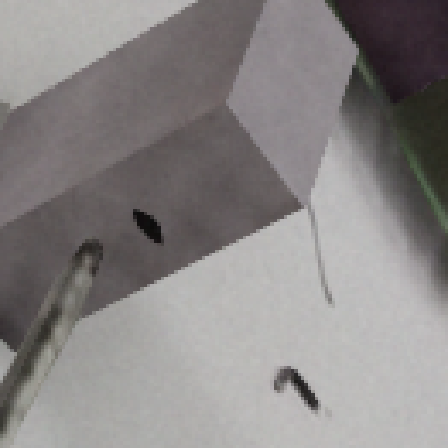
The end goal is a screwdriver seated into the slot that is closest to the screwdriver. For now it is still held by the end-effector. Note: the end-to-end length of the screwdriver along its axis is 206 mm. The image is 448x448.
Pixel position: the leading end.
[96, 242]
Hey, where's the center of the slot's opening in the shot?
[149, 226]
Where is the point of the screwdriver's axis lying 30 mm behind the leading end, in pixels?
[20, 388]
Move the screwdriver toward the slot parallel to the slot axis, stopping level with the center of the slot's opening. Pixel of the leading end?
[116, 194]
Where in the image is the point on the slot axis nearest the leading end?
[129, 274]
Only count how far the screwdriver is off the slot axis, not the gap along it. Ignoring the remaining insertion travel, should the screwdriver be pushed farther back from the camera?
Yes.
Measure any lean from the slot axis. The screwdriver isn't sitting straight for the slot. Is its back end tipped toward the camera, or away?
Away
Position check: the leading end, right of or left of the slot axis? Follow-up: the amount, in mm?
Left, 5.5 mm
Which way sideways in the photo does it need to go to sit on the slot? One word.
right
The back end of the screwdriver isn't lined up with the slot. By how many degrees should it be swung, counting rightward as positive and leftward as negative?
+3°
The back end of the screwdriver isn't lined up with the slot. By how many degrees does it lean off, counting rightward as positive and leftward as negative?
-3°
